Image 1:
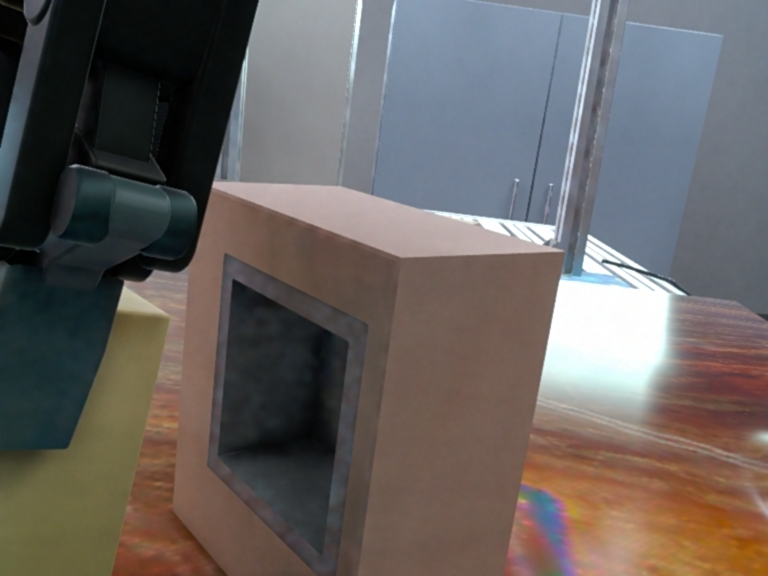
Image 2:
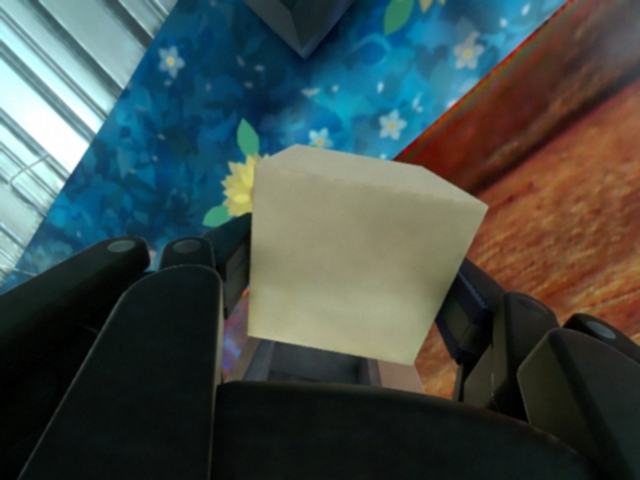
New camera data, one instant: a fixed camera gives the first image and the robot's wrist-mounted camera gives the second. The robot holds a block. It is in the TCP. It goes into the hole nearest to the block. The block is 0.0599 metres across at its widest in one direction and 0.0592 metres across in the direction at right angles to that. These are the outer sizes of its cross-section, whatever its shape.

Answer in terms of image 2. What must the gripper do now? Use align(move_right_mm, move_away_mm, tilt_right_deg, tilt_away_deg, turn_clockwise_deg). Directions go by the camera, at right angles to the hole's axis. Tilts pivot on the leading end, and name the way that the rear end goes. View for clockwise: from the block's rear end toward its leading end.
align(0.5, 11.0, 0, 11, 1)
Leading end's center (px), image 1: [90, 401]
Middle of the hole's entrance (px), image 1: [274, 407]
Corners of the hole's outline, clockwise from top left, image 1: [232, 277], [349, 341], [322, 557], [217, 457]
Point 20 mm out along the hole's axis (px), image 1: [209, 419]
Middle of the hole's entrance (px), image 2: [317, 370]
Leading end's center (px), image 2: [332, 297]
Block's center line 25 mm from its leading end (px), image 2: [343, 251]
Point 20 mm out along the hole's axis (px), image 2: [323, 340]
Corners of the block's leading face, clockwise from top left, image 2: [283, 255], [386, 273], [412, 367], [246, 336]
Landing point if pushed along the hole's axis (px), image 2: [312, 386]
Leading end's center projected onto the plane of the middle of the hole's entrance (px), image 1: [280, 373]
